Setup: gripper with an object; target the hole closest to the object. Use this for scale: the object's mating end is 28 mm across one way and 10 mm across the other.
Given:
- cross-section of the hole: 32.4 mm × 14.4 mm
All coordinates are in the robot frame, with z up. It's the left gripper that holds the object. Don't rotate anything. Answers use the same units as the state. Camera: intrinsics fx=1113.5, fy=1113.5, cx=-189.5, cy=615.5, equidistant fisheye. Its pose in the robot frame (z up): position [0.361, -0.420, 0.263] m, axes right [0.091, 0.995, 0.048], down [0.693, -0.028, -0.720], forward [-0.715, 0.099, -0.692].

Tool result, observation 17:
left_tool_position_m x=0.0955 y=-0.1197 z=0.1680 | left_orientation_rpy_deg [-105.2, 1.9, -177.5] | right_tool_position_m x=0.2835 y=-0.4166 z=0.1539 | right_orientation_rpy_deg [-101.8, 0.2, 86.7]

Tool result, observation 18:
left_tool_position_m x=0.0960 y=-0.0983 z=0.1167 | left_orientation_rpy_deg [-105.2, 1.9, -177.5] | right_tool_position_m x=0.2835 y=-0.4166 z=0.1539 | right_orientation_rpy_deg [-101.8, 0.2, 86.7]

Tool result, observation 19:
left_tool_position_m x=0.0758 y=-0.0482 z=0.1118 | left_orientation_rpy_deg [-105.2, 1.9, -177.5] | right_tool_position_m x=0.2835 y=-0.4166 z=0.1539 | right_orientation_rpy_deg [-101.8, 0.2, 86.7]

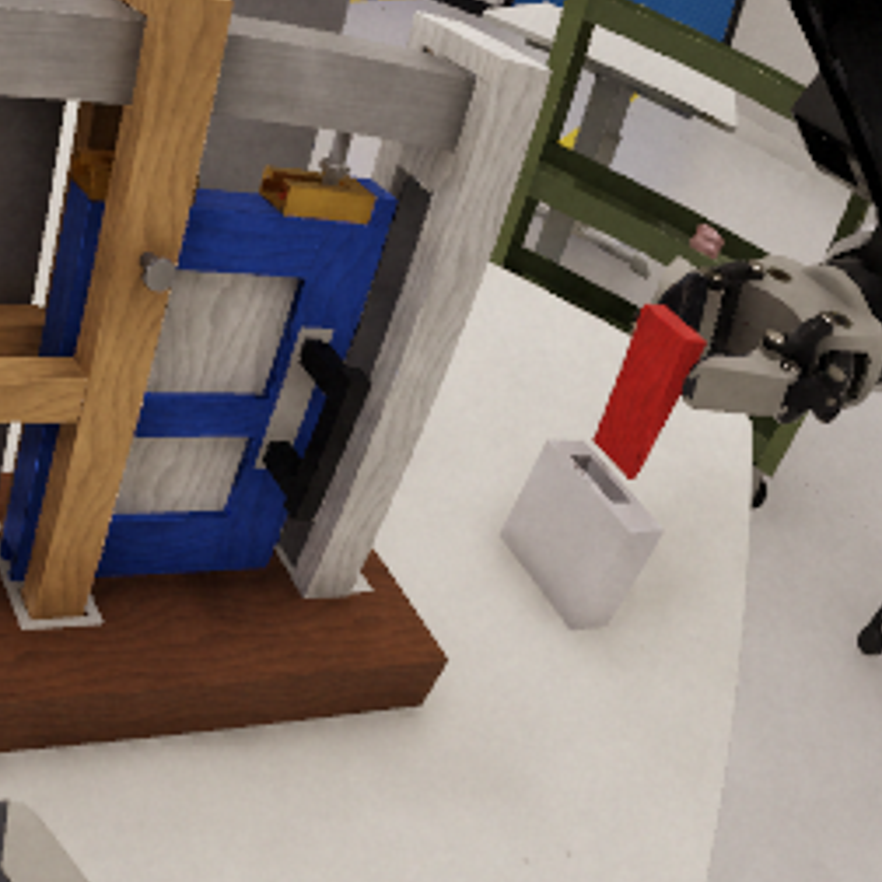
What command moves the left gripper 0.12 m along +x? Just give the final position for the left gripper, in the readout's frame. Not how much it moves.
x=0.1958 y=-0.0482 z=0.1118
